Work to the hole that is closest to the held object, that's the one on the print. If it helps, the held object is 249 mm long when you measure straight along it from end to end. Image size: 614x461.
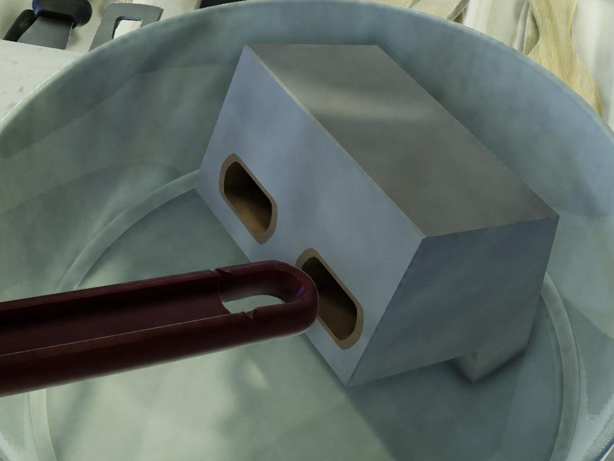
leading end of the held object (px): [311, 291]
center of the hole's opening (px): [327, 298]
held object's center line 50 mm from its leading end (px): [116, 326]
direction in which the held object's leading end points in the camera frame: [0.77, -0.07, 0.63]
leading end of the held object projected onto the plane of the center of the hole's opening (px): [336, 286]

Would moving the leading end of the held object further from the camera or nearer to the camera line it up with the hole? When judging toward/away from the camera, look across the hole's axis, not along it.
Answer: further

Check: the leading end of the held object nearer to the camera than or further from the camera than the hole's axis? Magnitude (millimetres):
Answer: nearer, 4.4 mm

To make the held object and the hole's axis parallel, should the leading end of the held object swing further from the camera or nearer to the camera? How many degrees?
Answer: further, 1.4°

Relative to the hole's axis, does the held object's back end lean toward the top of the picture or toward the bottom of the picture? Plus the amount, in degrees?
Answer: up, 0.4°
